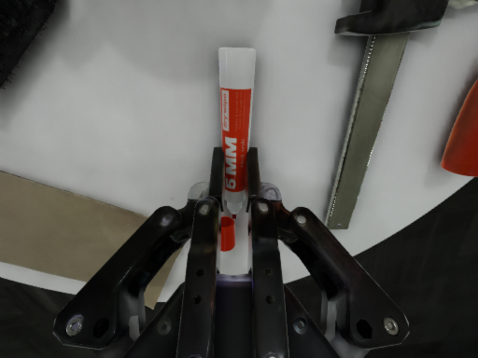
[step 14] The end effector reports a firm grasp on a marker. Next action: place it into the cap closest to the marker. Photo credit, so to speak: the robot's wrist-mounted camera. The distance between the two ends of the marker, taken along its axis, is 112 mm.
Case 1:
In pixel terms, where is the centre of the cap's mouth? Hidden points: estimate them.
[225, 221]

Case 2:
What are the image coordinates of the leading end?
[234, 217]

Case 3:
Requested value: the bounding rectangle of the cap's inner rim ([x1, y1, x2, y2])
[217, 217, 232, 227]

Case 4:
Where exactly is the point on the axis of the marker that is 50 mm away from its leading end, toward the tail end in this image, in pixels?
[235, 162]

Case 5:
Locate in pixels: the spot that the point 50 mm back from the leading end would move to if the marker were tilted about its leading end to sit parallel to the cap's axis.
[236, 159]

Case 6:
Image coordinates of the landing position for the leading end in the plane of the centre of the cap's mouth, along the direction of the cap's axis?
[234, 220]

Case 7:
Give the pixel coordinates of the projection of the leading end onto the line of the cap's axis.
[225, 218]

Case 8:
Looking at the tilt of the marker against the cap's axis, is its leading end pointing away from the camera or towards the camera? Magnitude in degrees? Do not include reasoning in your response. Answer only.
away, 5.3 deg

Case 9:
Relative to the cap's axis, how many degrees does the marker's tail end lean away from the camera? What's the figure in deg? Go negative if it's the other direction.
-5.3

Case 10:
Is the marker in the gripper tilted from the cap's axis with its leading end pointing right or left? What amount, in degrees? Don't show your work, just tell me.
right, 1.0 deg

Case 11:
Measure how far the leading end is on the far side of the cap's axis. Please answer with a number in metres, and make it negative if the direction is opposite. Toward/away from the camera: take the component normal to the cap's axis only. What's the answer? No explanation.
0.0015

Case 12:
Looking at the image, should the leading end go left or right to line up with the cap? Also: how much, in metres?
left, 0.0071 m

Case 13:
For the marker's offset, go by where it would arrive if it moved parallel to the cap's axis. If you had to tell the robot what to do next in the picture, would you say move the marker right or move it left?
I'd say move it left.
